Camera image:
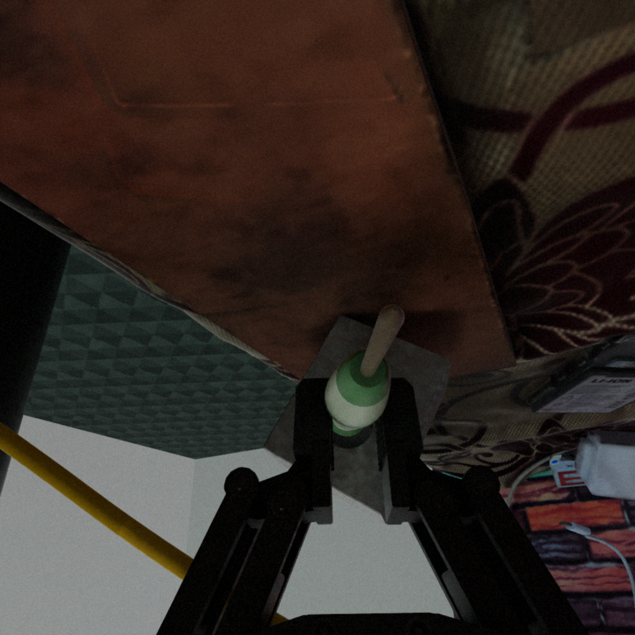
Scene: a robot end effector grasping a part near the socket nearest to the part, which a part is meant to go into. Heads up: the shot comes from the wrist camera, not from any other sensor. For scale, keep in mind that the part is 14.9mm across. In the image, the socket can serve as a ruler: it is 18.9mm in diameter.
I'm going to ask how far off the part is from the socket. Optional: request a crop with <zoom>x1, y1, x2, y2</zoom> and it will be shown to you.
<zoom>270, 330, 450, 510</zoom>
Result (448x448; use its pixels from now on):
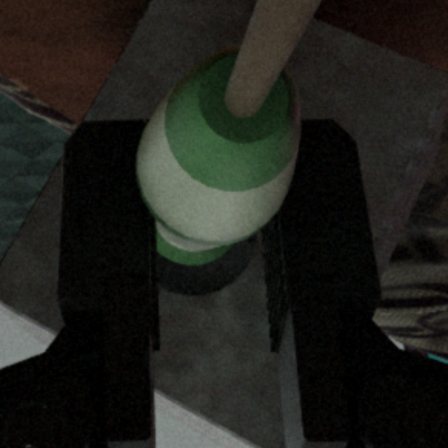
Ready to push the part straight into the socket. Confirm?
Not yet. Swing the part's rear end 3° to the left and 15° further from the camera, pivoting on its leading end. Move the part 1.4 mm nearer to the camera. Then guide it straight in.
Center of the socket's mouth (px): [193, 231]
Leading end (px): [191, 213]
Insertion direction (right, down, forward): [0.17, 0.47, 0.87]
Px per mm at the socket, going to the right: 6.7
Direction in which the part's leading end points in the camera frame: [0.03, 0.27, 0.96]
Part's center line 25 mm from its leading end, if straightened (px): [169, 157]
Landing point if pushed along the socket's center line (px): [194, 221]
